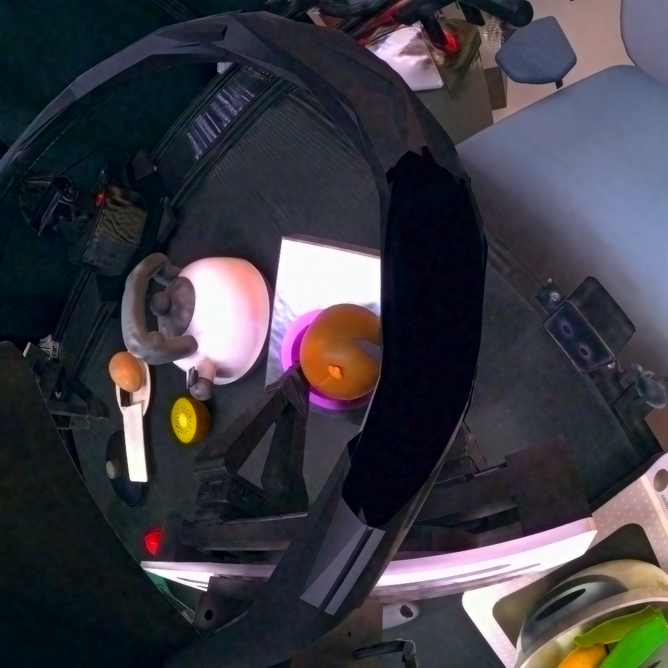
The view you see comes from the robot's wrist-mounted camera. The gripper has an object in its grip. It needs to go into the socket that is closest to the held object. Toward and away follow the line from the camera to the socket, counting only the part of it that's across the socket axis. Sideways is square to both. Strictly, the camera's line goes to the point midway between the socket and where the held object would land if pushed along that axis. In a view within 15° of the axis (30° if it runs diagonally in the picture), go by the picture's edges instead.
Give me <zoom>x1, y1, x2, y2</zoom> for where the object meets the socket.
<zoom>250, 250, 460, 460</zoom>
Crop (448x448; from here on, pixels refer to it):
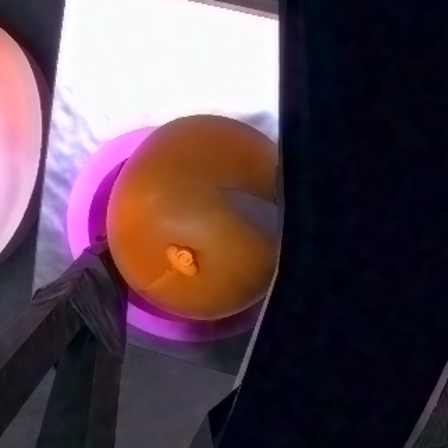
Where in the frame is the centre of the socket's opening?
[178, 240]
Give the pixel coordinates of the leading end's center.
[215, 202]
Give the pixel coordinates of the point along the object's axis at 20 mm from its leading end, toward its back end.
[196, 235]
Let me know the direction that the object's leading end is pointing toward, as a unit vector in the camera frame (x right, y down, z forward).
[0.25, -0.34, 0.91]
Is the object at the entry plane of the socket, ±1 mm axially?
Yes
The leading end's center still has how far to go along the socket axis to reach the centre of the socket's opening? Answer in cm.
0.04 cm
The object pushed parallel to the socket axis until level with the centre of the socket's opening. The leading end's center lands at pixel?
[215, 201]
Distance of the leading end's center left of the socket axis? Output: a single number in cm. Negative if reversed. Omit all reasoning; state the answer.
-0.30
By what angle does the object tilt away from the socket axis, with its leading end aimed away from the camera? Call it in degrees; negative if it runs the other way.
-0.2
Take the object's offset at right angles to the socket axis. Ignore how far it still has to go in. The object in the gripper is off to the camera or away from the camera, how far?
To the camera, 14.6 mm.
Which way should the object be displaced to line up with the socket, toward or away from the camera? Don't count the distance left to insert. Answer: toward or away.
away
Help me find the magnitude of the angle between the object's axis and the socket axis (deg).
0.4
